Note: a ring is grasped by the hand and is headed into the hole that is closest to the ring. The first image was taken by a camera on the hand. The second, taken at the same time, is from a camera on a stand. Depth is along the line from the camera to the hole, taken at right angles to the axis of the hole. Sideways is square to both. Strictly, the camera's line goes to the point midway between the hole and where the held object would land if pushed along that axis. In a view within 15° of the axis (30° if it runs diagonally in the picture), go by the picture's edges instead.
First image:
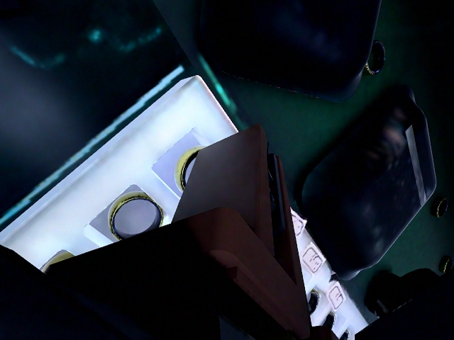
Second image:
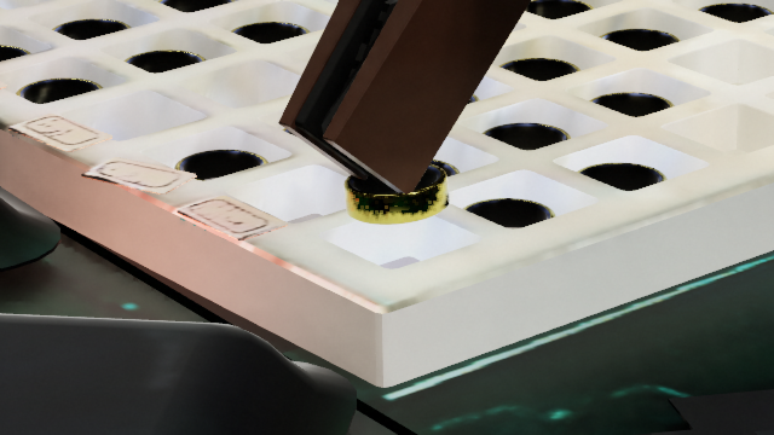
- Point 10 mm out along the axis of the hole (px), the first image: (201, 172)
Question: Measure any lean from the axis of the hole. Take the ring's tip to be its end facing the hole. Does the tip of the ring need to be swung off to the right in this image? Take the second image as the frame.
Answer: No.
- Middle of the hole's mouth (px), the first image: (192, 168)
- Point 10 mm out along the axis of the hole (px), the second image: (399, 195)
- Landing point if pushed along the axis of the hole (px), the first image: (193, 168)
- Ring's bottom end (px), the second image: (398, 207)
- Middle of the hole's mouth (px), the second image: (400, 237)
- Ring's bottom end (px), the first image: (199, 171)
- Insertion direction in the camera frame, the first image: [-0.48, -0.20, 0.85]
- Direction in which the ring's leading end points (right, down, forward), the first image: [-0.55, -0.23, 0.81]
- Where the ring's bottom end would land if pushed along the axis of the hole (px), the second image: (398, 236)
